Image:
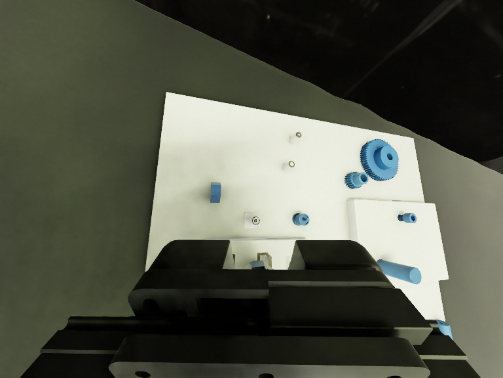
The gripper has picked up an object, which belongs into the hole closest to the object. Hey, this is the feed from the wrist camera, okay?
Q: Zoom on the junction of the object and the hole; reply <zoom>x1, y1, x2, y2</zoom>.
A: <zoom>210, 210, 310, 310</zoom>
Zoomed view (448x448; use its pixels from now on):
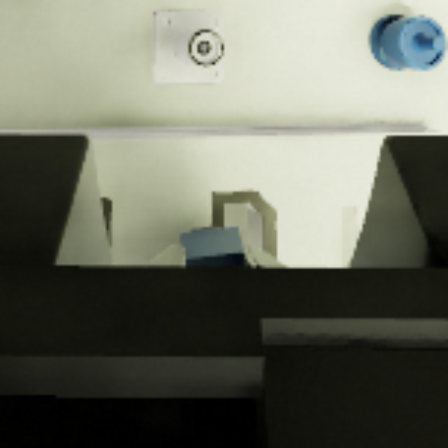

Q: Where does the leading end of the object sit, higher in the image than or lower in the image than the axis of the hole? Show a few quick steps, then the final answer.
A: Leading end at [213, 265], hole at [244, 245]
Gap along the axis ≈ 4.5 mm
Pushed straight in, it lands at [207, 259]
Its miss has a component of 12.0 px toward the bottom of the picture
Scale that way ≈ 4.65 px/mm
Offset = 12.0 / 4.65 = 2.6 mm
Final answer: lower

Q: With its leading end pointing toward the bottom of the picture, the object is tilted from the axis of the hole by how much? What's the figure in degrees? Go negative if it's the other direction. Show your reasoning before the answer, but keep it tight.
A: Leading end at [213, 265]
10 mm back along its center line: [214, 281]
If it were straight, that would be at [227, 279]
The difference has a component of 2.2 px toward the bottom of the picture
At about 5.14 px/mm, that's 2.2 / 5.14 = 0.4 mm
Its back end leans asin(0.4 / 10) = 2° that way, so its leading end points toward the top of the picture
Final answer: -2

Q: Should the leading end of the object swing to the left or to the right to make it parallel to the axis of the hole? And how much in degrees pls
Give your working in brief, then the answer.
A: Leading end at [213, 265]
10 mm back along its center line: [214, 281]
If it were straight, that would be at [227, 279]
The difference has a component of 12.0 px to the left
At about 4.59 px/mm, that's 12.0 / 4.59 = 2.6 mm
Its back end leans asin(2.6 / 10) = 15° that way, so its leading end points to the right
Final answer: left, 15 deg
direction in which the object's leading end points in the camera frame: [0.00, 0.13, 0.99]
